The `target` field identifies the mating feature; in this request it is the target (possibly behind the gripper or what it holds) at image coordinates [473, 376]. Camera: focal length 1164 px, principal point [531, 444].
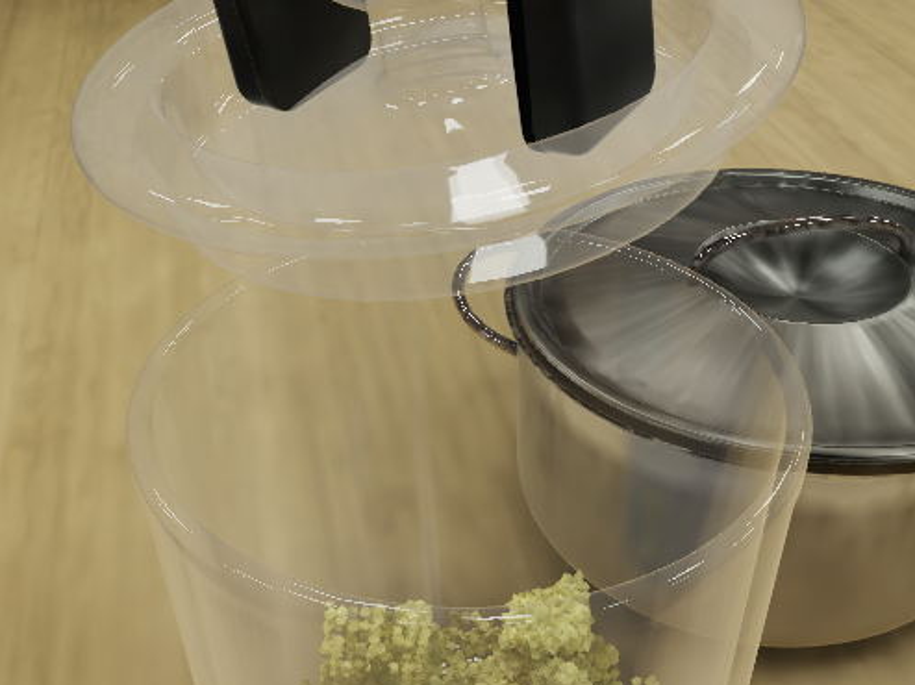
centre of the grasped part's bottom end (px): [452, 145]
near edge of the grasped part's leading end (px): [455, 304]
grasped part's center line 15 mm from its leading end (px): [433, 36]
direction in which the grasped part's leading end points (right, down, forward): [0.12, 0.74, 0.66]
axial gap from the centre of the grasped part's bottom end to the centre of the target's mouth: 21 mm
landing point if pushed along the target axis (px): [455, 281]
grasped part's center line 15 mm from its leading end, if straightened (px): [449, 33]
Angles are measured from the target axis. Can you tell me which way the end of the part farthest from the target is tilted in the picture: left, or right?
Left
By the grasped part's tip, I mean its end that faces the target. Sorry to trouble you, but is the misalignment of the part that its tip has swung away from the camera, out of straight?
Yes
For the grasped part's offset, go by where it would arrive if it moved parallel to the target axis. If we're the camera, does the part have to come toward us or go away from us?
toward us
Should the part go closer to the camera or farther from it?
Closer
